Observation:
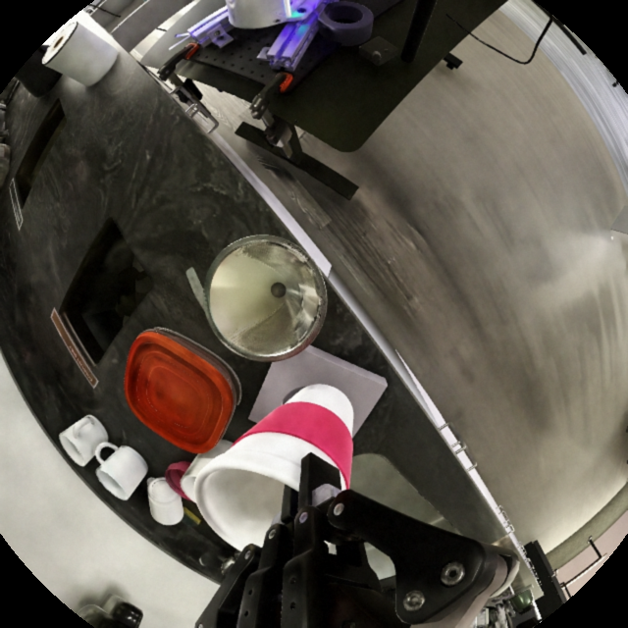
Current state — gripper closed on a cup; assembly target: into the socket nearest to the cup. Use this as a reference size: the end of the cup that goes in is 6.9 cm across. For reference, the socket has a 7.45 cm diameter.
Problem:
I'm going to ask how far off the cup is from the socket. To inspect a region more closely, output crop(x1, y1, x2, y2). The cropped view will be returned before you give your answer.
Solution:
crop(120, 268, 480, 628)
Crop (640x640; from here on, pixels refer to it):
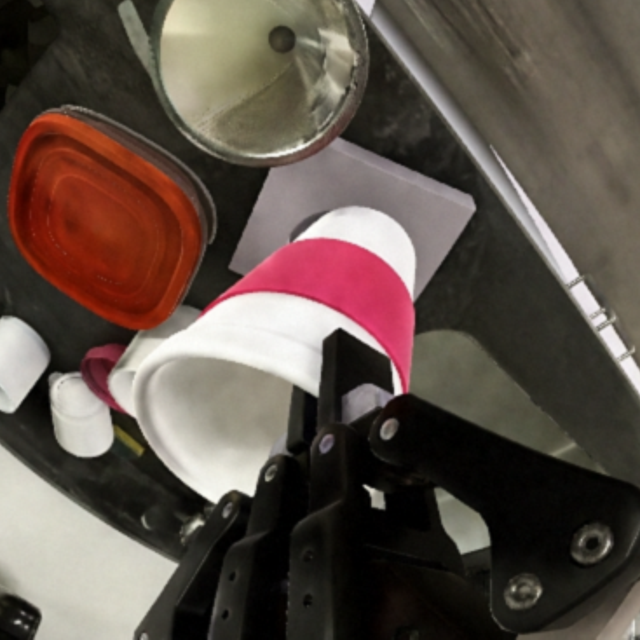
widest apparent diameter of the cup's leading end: 112 px
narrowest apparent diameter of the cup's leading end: 97 px
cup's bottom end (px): (359,258)
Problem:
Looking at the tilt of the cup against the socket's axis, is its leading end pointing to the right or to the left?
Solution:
right
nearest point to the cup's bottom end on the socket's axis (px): (334,288)
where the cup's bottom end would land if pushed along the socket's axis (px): (362,227)
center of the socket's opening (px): (339,256)
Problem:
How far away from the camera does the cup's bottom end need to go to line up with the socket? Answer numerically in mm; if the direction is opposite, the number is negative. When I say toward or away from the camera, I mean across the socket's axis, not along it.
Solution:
26
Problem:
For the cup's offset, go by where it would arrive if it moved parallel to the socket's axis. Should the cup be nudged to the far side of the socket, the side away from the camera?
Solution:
Yes
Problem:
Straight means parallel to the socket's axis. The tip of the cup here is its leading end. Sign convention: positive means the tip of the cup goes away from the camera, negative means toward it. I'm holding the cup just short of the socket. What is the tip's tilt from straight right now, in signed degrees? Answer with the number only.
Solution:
8
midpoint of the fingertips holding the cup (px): (342,357)
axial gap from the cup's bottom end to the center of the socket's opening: 37 mm
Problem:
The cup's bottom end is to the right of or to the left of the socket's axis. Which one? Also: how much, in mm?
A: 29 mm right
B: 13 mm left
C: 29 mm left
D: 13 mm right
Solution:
D
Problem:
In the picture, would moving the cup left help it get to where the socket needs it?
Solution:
Yes
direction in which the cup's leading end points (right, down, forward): [0.24, -0.06, 0.97]
